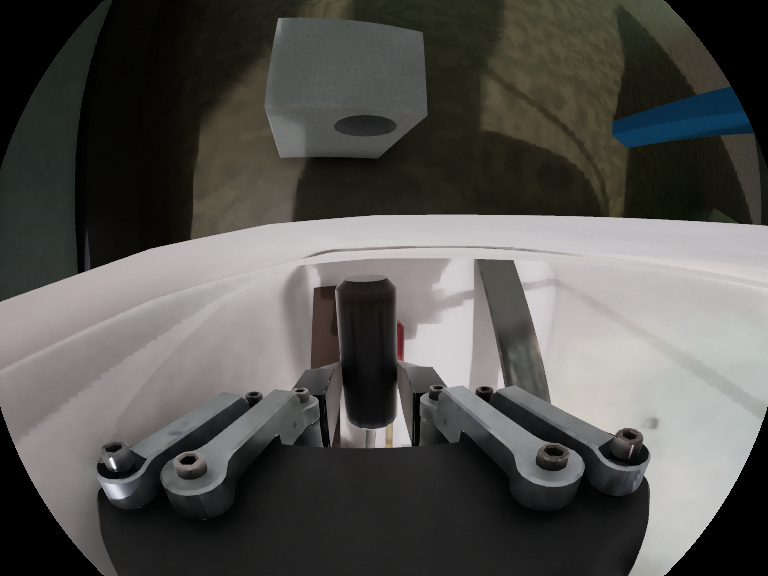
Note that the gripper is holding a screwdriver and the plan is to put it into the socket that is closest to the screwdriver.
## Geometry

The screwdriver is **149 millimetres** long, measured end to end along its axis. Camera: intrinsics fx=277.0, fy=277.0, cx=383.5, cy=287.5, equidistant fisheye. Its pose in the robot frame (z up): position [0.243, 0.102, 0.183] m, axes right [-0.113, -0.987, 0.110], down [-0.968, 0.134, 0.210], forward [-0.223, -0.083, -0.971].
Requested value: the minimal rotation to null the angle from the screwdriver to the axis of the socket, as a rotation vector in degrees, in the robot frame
[0, -1, 0]
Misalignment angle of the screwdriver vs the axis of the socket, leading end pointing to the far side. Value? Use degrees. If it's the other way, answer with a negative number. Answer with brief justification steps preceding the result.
If it were straight, the screwdriver would be seen about 100° from end-on
It's seen about 99° from end-on
Its rear end leans 100 - 99 = 1° to the near side, so its leading end points to the far side
Final answer: 1
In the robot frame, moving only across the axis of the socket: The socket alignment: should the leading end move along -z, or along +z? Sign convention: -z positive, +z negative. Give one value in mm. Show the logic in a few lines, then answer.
Move right ≈ -0.2 mm, along [-0.11, -0.99, 0.04]
Move to the far side ≈ 1.7 mm, along [0.00, -0.04, -1.00]
z: -0.2 × 0.04 + 1.7 × -1.0 = -1.7 mm
Final answer: 1.7
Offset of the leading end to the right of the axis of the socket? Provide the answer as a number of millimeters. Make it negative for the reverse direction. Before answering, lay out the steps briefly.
Leading end at (366, 277), socket at (365, 126)
Gap along the axis ≈ 68.9 mm
Pushed straight in, it lands at (365, 125)
Its miss has a component of 0.4 px right
Scale that way ≈ 2.24 px/mm
Offset = 0.4 / 2.24 = 0.2 mm
Final answer: 0.2
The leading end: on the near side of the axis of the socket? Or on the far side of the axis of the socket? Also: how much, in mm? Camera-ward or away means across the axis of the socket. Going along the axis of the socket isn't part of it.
1.7 mm to the near side
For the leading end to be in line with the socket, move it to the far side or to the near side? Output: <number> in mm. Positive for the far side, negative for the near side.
1.7
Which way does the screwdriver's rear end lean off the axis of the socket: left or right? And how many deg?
0°
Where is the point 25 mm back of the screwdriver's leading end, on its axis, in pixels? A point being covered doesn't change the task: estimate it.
(367, 330)
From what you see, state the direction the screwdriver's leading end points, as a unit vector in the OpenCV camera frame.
[-0.01, -0.98, -0.20]
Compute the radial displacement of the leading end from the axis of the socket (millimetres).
1.7
